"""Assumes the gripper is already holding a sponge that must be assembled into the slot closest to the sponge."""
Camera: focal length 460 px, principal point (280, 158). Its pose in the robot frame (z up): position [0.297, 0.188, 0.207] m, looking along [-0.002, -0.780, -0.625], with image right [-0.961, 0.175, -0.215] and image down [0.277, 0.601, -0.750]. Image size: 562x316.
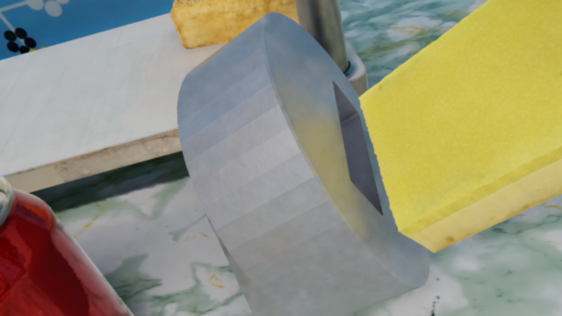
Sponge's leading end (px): (390, 168)
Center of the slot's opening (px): (355, 141)
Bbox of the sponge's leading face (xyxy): [357, 97, 431, 255]
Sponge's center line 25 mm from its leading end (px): (449, 132)
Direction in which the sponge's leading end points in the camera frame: [-0.72, 0.51, 0.47]
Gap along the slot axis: 11 mm
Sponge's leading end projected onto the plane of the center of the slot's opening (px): (366, 181)
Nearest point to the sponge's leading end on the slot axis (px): (377, 128)
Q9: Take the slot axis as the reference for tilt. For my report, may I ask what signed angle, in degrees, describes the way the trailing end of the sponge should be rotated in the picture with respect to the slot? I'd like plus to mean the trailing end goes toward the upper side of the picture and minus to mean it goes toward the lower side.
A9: -4°
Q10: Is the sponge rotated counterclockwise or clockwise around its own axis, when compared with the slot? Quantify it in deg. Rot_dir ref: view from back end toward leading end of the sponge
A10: Counterclockwise, 7 degrees
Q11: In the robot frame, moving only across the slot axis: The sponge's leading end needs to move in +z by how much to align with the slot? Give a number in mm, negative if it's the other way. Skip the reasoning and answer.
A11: 2
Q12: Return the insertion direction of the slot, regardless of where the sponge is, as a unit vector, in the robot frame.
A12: [0.89, -0.16, -0.42]
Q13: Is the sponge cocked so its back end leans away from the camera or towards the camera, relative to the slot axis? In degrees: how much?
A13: Towards, 6 degrees
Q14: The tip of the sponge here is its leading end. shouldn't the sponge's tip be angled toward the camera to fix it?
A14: yes
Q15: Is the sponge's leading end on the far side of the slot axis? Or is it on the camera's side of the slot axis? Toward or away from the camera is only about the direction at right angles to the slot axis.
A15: Camera's side
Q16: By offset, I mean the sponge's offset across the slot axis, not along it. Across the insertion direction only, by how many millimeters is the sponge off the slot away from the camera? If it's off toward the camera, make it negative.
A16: -16 mm
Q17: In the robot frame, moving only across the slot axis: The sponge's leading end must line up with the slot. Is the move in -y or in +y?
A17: -y
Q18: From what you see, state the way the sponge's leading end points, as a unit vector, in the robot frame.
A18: [0.83, -0.18, -0.52]
